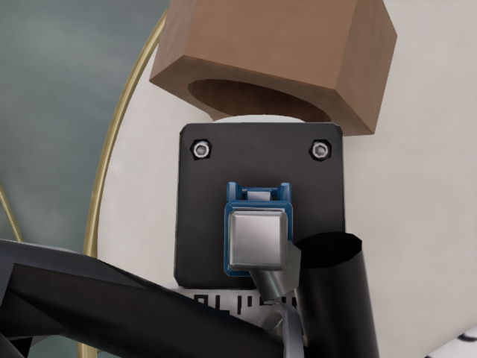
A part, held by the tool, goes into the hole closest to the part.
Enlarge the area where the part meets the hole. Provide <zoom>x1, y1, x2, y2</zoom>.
<zoom>150, 0, 410, 260</zoom>
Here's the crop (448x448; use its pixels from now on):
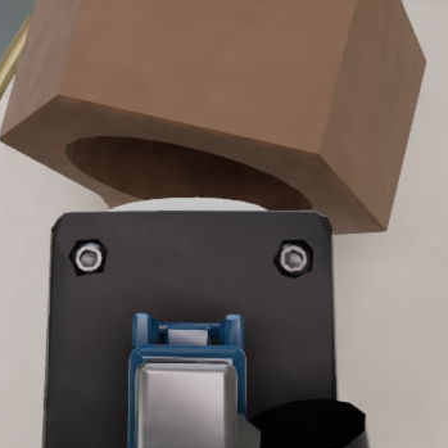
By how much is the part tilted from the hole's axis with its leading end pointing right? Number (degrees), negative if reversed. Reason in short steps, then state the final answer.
Leading end at (186, 217)
10 mm back along its center line: (186, 253)
If it were straight, that would be at (177, 252)
The difference has a component of 9.0 px right
At about 3.62 px/mm, that's 9.0 / 3.62 = 2.5 mm
Its rear end leans asin(2.5 / 10) = 14° that way, so its leading end points left
Answer: -14
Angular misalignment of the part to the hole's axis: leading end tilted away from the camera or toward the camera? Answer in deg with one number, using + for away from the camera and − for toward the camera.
+1
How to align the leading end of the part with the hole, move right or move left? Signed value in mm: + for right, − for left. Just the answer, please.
-1.7
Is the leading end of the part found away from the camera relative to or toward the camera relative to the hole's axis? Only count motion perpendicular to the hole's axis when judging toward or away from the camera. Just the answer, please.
Away
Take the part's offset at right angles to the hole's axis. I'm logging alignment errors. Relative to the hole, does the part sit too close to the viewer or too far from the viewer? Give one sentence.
It sits too far from the viewer.
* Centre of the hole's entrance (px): (187, 185)
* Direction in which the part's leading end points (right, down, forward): [0.00, -1.00, 0.08]
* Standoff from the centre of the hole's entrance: 6.1 mm
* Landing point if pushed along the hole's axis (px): (191, 196)
